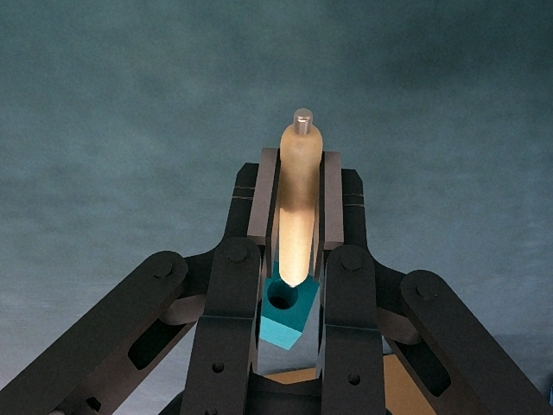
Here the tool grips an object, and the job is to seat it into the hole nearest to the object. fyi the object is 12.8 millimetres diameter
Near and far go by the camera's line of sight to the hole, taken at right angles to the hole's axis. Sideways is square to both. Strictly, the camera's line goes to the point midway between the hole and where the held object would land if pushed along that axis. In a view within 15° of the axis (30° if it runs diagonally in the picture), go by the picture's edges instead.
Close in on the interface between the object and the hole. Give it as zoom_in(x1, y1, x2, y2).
zoom_in(230, 230, 340, 340)
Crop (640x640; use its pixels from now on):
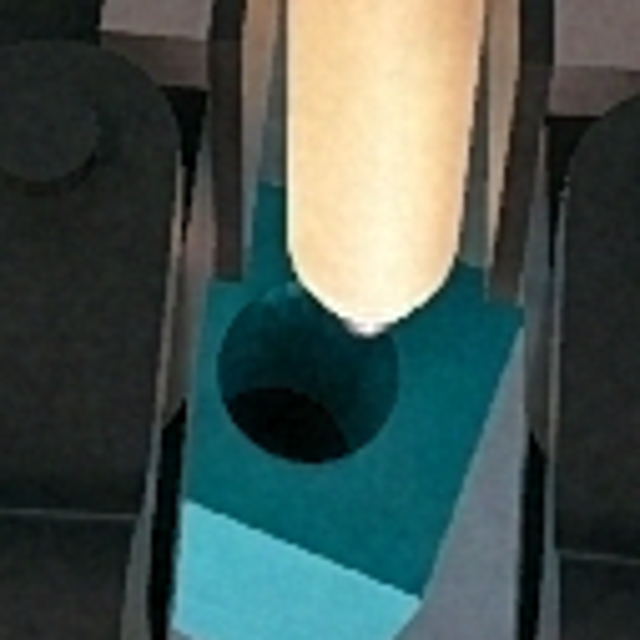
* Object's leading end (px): [367, 319]
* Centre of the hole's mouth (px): [308, 371]
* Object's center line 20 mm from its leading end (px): [375, 183]
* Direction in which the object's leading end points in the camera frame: [0.00, 0.63, 0.78]
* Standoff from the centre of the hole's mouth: 1.9 mm
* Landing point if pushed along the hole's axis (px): [364, 325]
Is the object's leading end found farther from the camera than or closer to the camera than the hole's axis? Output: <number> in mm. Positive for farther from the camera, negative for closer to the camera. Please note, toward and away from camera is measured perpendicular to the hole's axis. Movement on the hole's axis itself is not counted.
5.2
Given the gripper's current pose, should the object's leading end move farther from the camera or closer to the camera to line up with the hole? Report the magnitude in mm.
5.2 mm closer
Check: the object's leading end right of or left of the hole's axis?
Right
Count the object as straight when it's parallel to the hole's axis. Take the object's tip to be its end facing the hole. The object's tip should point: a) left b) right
a
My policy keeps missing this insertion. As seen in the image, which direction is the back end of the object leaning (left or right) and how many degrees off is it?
Left, 9 degrees
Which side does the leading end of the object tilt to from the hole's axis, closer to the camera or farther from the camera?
Closer
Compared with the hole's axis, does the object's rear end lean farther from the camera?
Yes
